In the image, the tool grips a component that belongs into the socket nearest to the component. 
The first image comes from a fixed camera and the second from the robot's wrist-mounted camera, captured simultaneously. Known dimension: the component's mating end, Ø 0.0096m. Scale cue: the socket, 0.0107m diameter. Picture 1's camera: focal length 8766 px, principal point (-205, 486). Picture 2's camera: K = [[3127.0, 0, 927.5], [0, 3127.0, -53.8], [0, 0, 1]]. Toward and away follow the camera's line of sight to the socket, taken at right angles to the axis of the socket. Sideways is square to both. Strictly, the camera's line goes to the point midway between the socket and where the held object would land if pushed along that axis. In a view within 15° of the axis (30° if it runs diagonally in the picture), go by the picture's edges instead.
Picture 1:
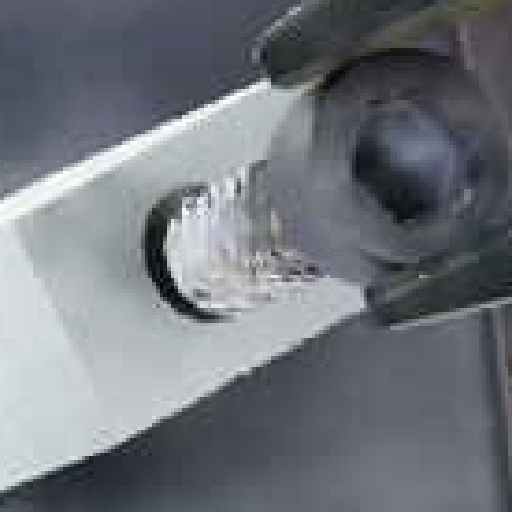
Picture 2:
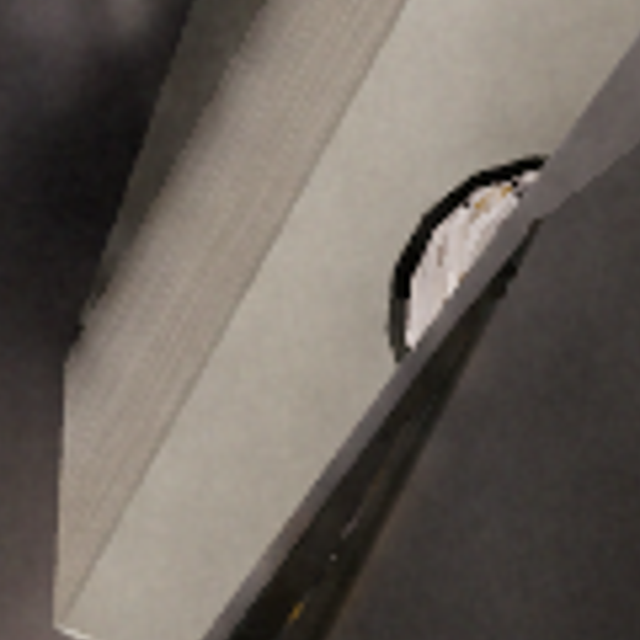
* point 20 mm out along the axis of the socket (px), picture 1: (342, 195)
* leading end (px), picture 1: (223, 252)
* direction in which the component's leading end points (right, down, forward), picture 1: [-0.25, 0.12, 0.96]
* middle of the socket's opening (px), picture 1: (204, 252)
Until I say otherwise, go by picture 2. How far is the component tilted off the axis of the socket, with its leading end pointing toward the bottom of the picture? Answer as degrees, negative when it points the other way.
11
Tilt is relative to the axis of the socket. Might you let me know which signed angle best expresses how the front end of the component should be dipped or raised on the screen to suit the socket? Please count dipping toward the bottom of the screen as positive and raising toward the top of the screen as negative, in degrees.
-11°
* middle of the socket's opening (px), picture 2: (544, 310)
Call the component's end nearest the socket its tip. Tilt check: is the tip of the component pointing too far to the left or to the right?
left
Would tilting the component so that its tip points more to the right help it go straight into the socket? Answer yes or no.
yes
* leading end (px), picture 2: (541, 316)
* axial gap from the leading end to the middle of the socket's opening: 2.4 mm
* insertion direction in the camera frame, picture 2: [-0.25, -0.09, 0.96]
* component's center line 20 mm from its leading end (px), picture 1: (304, 212)
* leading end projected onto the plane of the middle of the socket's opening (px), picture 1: (207, 259)
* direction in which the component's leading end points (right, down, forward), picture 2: [-0.40, 0.10, 0.91]
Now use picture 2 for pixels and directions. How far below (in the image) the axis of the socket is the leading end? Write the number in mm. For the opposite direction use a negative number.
-0.3
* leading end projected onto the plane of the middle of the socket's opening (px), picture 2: (532, 302)
